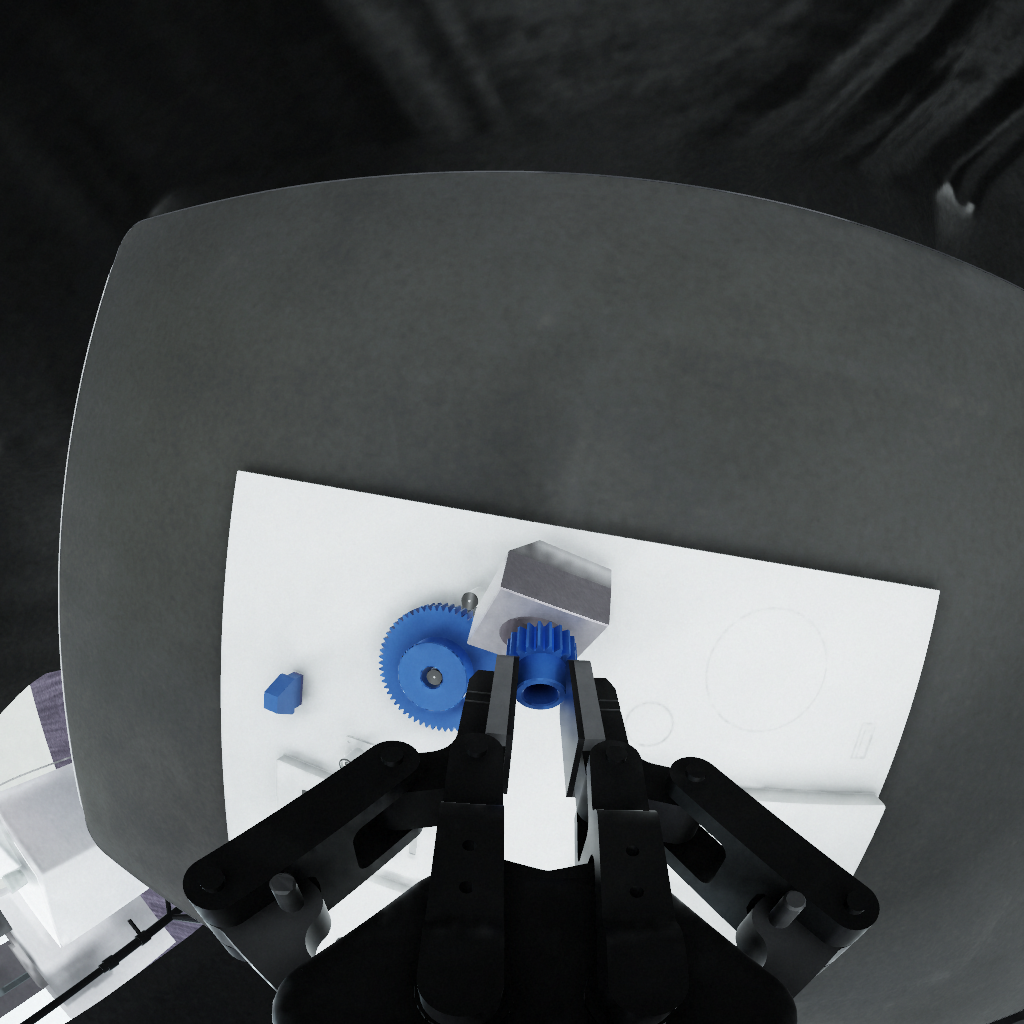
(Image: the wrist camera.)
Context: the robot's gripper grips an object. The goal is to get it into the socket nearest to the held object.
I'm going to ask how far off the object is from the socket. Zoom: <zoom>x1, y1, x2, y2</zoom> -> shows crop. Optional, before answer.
<zoom>470, 570, 650, 750</zoom>
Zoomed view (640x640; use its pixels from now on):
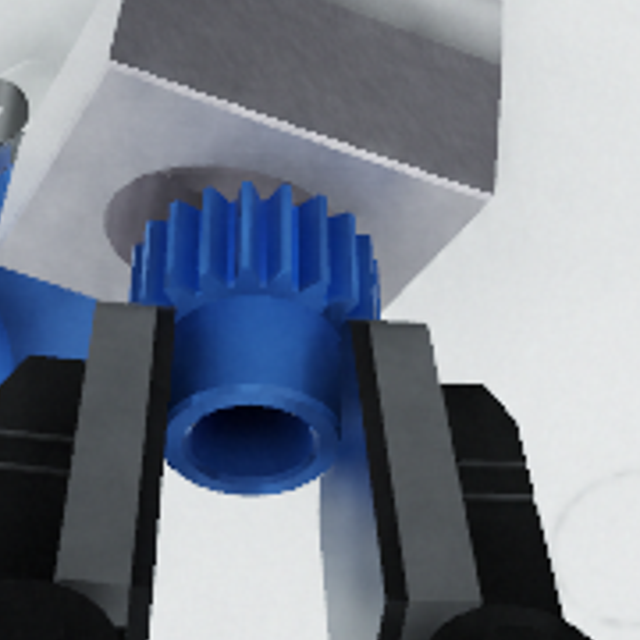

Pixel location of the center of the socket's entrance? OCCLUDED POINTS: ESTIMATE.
[227, 239]

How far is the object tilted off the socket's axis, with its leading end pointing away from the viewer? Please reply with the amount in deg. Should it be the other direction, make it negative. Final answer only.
11

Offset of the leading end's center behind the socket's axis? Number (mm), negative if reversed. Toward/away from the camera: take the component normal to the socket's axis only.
-2.3

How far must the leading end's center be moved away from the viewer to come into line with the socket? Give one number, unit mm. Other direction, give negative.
2.3

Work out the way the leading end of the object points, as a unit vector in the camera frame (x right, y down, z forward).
[0.05, -0.53, 0.84]

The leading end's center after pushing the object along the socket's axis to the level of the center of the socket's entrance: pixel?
[260, 231]

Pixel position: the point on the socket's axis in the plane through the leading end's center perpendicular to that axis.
[221, 276]

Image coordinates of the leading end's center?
[254, 268]

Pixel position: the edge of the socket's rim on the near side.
[238, 167]

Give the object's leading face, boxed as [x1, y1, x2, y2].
[131, 181, 377, 347]

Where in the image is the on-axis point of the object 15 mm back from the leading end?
[252, 395]

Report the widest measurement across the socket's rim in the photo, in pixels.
251

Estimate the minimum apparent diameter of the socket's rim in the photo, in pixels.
137

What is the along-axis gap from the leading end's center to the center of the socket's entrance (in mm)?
4.1

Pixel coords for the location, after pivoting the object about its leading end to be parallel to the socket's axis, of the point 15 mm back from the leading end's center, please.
[230, 411]

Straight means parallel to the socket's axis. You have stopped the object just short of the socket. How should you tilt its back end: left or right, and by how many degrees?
Left, 6°

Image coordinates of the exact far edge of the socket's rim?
[217, 304]
